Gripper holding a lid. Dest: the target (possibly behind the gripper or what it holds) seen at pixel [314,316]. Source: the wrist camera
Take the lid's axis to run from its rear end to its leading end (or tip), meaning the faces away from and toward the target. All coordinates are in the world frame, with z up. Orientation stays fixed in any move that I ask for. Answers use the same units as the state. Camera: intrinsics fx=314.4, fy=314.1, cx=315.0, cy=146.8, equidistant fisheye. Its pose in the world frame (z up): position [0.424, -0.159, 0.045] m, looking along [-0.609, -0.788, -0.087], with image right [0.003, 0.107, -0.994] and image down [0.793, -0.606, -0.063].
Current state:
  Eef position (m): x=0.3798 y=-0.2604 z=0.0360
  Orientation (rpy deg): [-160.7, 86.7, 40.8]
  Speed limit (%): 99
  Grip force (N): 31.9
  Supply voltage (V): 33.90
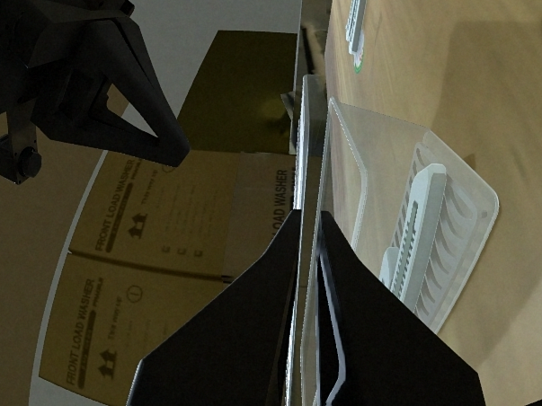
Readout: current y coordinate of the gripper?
-0.2604 m
